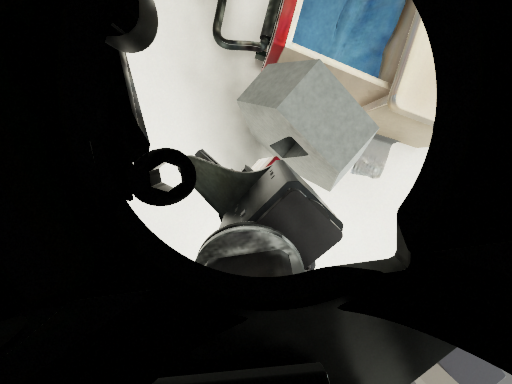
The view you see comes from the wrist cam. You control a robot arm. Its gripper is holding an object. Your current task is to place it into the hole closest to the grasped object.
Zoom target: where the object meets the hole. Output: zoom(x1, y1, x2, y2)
zoom(240, 100, 340, 200)
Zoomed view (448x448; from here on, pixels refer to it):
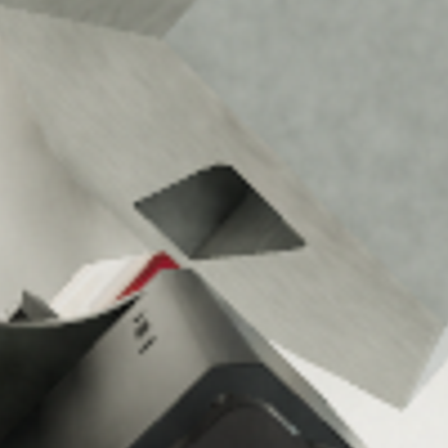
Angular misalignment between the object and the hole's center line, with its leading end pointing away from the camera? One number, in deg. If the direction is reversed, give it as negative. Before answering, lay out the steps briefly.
If it were straight, the object would be seen about 81° from end-on
It's seen about 80° from end-on
Its back end leans 81 - 80 = 1° nearer to the camera, so its leading end points further from the camera
=> 1
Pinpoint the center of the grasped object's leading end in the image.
(146, 282)
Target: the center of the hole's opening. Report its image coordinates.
(204, 221)
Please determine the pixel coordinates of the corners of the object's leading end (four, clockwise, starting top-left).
(88, 261), (163, 246), (231, 312), (135, 306)
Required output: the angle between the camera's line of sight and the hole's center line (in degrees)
76
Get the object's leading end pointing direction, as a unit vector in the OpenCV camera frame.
[0.67, -0.75, 0.01]
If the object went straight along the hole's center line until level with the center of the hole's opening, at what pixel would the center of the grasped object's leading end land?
(205, 215)
